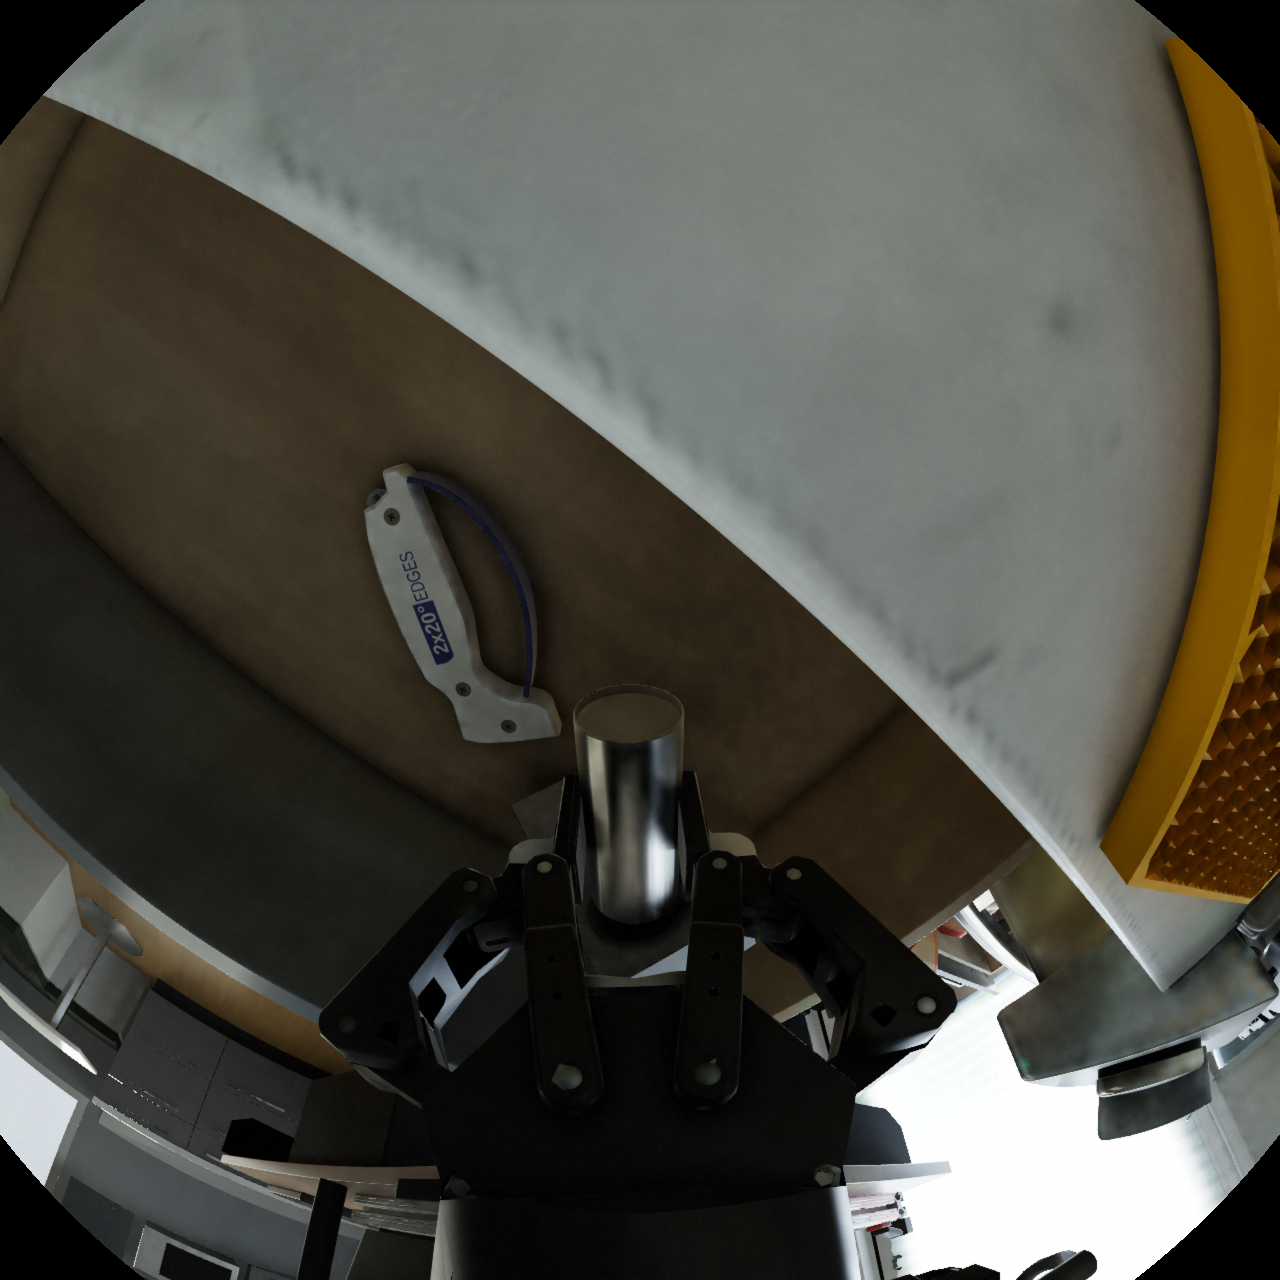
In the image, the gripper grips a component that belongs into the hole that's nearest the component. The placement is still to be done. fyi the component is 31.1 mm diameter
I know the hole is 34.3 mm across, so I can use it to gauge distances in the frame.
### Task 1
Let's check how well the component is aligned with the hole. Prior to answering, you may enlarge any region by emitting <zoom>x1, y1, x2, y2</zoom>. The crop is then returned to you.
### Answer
<zoom>440, 660, 770, 990</zoom>
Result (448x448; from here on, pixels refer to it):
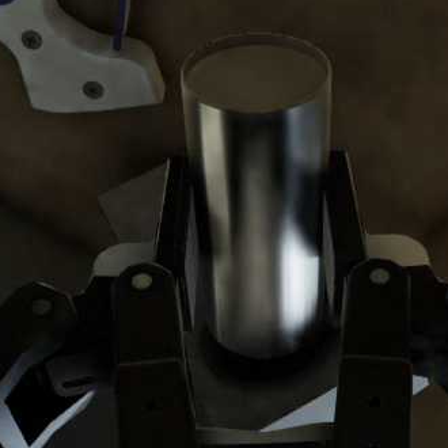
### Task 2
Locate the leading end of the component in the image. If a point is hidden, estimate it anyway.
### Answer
x=264, y=313
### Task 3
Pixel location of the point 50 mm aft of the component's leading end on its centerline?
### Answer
x=259, y=172
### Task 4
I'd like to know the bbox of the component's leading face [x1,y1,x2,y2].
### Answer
[205, 271, 322, 358]
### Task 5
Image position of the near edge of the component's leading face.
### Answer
x=283, y=356
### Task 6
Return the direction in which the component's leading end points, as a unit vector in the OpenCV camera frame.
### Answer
[0.02, 0.91, 0.42]
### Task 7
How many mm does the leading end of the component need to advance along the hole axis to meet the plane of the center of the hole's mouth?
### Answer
5.0 mm
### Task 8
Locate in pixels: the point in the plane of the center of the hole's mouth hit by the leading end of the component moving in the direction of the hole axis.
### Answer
x=269, y=323
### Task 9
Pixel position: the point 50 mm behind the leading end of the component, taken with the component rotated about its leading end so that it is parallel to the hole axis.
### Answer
x=206, y=180
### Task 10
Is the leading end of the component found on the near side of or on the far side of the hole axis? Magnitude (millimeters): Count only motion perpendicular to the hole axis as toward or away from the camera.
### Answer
Far side, 1.9 mm
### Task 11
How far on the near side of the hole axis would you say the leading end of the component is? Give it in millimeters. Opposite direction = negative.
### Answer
-1.9
